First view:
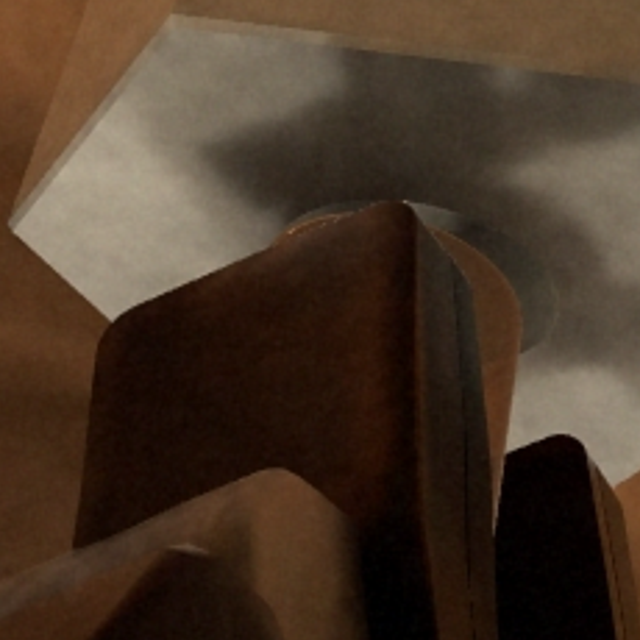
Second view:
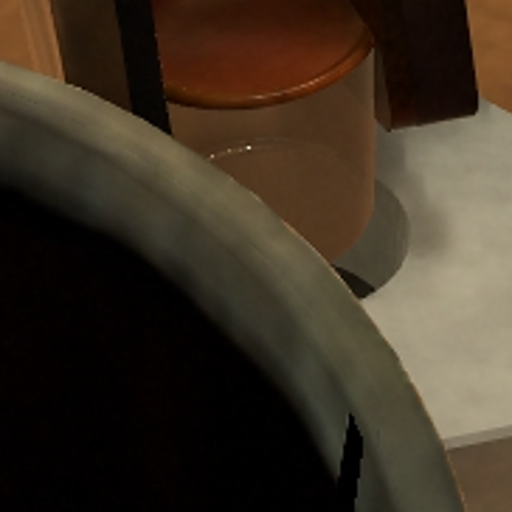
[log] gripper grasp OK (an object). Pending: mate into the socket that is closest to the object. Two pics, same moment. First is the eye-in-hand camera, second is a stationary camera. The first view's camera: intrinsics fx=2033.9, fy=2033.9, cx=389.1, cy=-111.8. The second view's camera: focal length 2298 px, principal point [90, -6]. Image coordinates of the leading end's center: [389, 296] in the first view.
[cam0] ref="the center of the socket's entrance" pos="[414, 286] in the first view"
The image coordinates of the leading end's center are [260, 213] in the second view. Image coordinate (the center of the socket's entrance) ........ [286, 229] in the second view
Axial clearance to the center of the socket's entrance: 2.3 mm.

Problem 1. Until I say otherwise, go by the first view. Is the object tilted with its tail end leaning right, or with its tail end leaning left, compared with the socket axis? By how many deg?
1° left
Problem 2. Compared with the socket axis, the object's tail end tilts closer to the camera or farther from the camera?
Closer
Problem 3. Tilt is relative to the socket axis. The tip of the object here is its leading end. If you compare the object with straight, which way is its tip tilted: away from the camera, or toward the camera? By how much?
Away from the camera, 6 degrees
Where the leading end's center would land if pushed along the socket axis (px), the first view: [395, 268]
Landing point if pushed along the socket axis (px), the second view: [260, 235]
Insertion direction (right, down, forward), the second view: [0.01, 0.82, 0.57]
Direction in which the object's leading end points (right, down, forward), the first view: [0.18, -0.63, 0.75]
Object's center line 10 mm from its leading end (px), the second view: [251, 112]
